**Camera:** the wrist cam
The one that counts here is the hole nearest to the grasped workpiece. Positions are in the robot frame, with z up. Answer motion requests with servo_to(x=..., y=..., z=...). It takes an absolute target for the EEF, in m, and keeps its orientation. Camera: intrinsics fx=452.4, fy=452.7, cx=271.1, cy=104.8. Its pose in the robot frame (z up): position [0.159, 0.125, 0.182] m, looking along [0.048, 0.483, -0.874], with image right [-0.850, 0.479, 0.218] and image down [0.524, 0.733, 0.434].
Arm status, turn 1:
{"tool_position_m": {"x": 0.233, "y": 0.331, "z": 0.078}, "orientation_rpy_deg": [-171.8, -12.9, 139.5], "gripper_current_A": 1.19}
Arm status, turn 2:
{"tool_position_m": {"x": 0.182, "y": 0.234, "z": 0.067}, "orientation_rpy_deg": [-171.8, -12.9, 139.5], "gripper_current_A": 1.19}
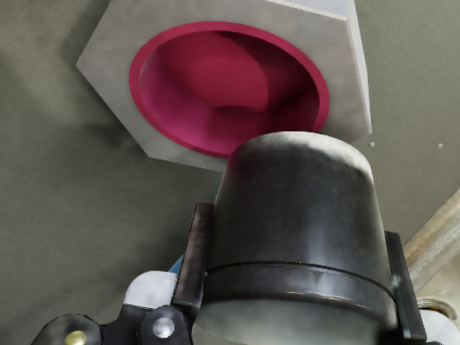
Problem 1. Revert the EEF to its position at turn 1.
servo_to(x=0.233, y=0.331, z=0.078)
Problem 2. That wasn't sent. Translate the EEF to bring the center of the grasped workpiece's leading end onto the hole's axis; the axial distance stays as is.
servo_to(x=0.191, y=0.199, z=0.070)
